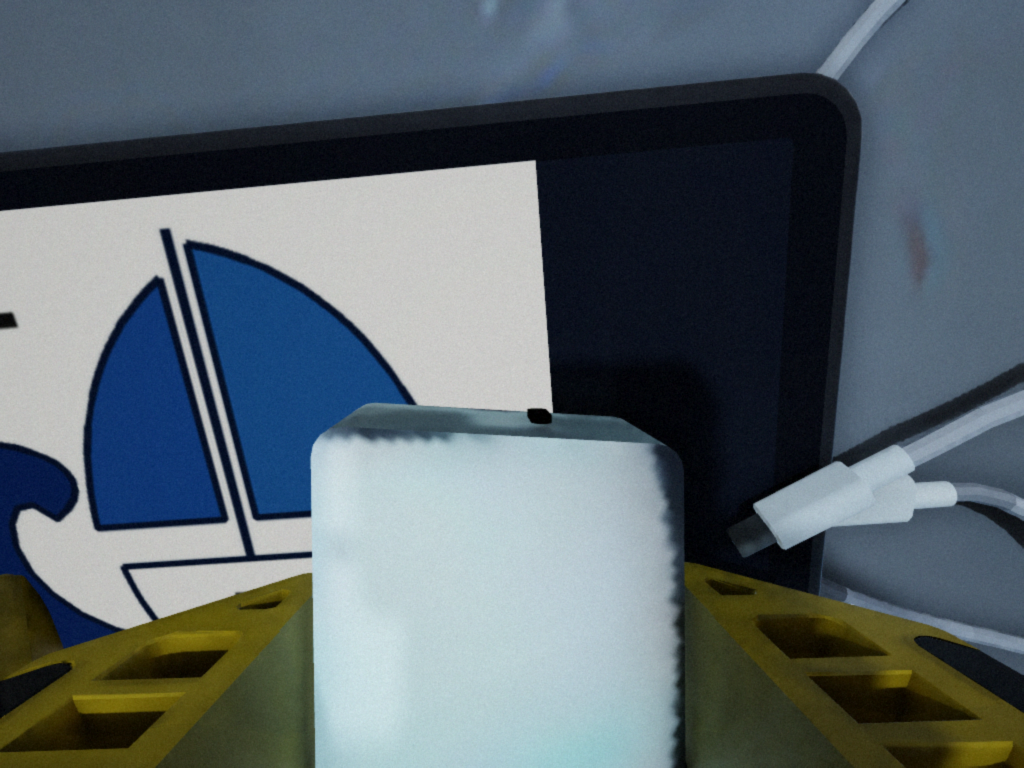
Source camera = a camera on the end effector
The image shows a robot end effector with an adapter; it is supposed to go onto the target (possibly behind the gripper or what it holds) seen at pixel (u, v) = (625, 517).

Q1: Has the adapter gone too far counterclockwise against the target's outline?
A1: No

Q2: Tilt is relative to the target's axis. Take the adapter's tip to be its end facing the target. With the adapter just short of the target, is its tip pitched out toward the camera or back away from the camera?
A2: Back away from the camera

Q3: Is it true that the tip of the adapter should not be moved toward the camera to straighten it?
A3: No

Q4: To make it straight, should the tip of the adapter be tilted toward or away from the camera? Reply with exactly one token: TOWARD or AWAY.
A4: TOWARD

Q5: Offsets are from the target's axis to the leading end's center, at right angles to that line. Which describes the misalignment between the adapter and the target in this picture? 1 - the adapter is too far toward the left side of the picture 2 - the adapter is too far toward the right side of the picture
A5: 1

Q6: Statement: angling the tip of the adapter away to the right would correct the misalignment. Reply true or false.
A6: true

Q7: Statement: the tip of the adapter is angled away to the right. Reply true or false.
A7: false

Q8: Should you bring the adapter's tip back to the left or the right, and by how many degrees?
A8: The right, 6°

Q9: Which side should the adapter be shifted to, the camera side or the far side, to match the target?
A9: The far side, 7.2 mm.
